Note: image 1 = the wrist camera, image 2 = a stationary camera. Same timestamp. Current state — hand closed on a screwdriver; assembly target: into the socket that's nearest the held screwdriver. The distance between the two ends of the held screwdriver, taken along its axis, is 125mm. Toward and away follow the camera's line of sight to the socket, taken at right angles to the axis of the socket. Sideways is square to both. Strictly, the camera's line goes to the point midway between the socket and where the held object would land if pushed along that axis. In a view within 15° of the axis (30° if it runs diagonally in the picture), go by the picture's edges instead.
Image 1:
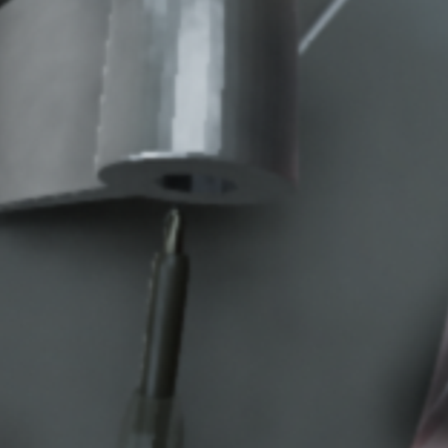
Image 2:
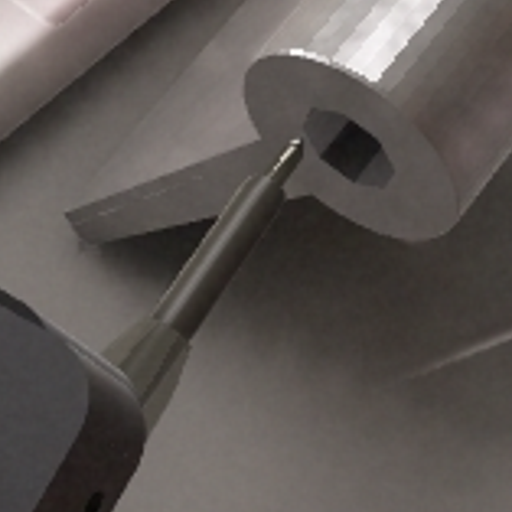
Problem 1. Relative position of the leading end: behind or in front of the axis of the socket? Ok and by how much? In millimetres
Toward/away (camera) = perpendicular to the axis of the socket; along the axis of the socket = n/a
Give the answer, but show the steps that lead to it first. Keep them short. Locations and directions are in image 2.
Image 2: leading end at (306, 132), socket at (348, 148)
Image 1: leading end at (178, 199), socket at (195, 184)
Let g be the gap along the axis, d the offset away from image 2's camera, and s the offset to the right in image 2
s ≈ -5.2 mm
In image 2 it looks 1.7 mm out along the axis: 0.88 g + 0.47 d = 1.7
In image 1 it looks -2.4 mm across the axis (right is positive): -0.56 d + 0.83 s = -2.4
Solving: g = 3.8 mm, d = -3.4 mm
=> In front, 3.4 mm
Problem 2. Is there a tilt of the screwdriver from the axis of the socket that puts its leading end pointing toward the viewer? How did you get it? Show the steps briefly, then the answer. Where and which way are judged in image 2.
Leading end at (306, 132)
30 mm back along its center line: (167, 333)
If it were straight, that would be at (161, 310)
The difference has a component of 18.5 px away from the viewer
At about 3.46 px/mm, that's 18.5 / 3.46 = 5.3 mm
Its tail end leans asin(5.3 / 30) = 10° that way, so its leading end points toward the viewer
=> Yes
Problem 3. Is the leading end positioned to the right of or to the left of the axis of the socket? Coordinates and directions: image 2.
Left
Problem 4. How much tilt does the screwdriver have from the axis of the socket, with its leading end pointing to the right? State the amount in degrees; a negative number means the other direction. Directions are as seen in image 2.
-4
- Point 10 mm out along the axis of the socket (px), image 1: (191, 246)
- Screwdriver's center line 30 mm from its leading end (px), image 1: (156, 392)
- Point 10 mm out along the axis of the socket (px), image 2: (302, 205)
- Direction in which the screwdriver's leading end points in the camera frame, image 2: [0.54, -0.77, 0.35]
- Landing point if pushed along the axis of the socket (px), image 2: (323, 111)
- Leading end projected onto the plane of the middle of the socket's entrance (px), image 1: (180, 175)
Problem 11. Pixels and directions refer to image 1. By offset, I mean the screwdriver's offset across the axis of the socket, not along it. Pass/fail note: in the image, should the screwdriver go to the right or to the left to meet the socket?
To the right
